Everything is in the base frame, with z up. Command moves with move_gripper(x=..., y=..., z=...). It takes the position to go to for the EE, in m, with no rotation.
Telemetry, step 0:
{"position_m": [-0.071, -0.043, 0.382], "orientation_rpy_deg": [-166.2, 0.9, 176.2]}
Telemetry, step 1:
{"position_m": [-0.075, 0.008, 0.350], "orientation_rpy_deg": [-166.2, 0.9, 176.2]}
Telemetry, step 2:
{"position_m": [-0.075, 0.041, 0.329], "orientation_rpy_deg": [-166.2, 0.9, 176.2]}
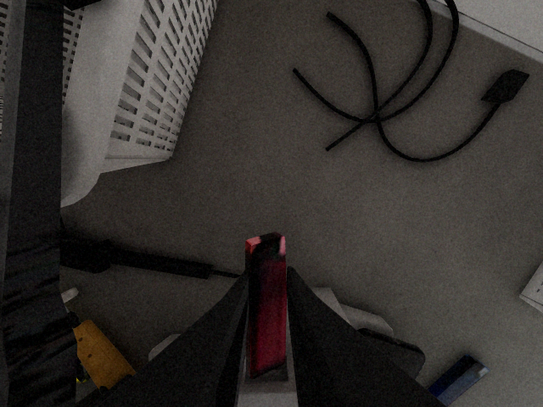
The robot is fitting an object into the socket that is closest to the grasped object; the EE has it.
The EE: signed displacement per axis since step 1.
[0.000, 0.033, -0.021]
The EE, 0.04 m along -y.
move_gripper(x=-0.075, y=0.001, z=0.329)
